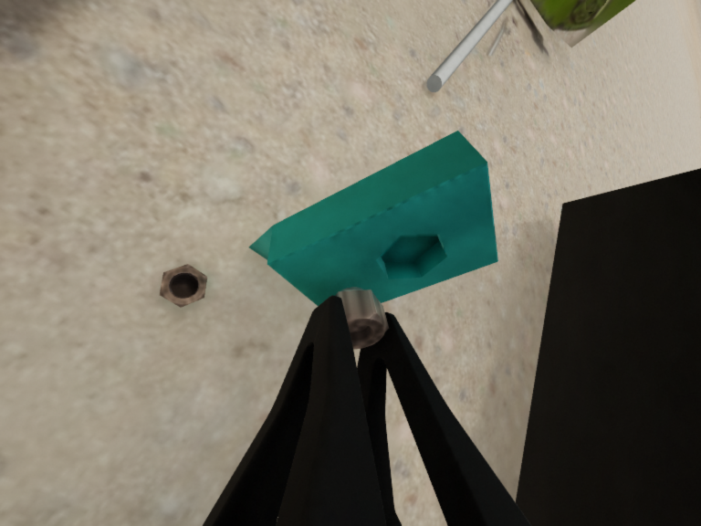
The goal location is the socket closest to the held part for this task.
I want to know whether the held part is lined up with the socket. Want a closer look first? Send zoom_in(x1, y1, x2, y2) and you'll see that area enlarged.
zoom_in(160, 180, 440, 460)
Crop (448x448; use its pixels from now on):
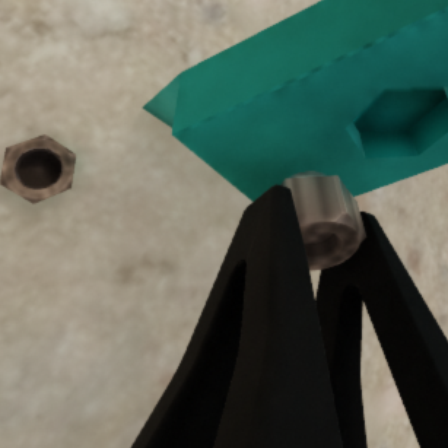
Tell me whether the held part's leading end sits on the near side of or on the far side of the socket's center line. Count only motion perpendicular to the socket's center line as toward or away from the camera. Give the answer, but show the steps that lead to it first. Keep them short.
Leading end at [306, 189], socket at [403, 125]
Gap along the axis ≈ 10.6 mm
Pushed straight in, it lands at [302, 154]
Its miss has a component of 6.4 px to the far side
Scale that way ≈ 2.6 px/mm
Offset = 6.4 / 2.6 = 2.5 mm
Final answer: Far side
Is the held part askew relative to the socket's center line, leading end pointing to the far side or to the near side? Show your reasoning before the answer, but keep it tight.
Leading end at [306, 189]
10 mm back along its center line: [312, 225]
If it were straight, that would be at [311, 227]
The difference has a component of 1.9 px to the near side
At about 2.37 px/mm, that's 1.9 / 2.37 = 0.8 mm
Its back end leans asin(0.8 / 10) = 5° that way, so its leading end points to the far side
Final answer: Far side
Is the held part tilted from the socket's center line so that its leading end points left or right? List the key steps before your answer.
Leading end at [306, 189]
10 mm back along its center line: [312, 225]
If it were straight, that would be at [311, 227]
The difference has a component of 2.1 px right
At about 4.56 px/mm, that's 2.1 / 4.56 = 0.5 mm
Its back end leans asin(0.5 / 10) = 3° that way, so its leading end points left
Final answer: Left
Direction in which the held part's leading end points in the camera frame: [-0.12, -0.67, 0.73]
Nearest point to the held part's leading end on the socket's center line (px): [415, 160]
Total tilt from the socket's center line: 5°
